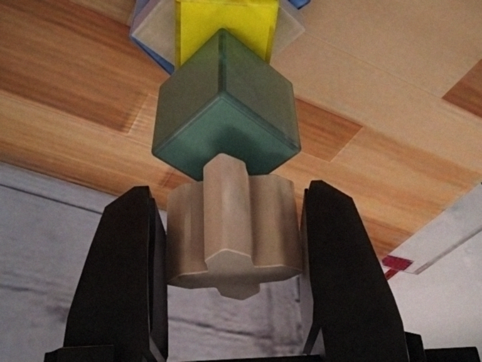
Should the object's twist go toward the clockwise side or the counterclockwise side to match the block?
clockwise

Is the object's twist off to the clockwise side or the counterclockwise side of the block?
counterclockwise

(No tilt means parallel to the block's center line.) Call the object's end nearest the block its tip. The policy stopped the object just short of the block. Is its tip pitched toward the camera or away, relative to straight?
Its tip is pitched toward the camera.

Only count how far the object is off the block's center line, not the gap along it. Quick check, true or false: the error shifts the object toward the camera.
False

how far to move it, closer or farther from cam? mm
closer, 5 mm

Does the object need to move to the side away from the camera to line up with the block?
No

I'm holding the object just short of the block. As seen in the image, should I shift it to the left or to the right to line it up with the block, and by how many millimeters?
To the left, 1 mm

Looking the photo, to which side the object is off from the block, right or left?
Right
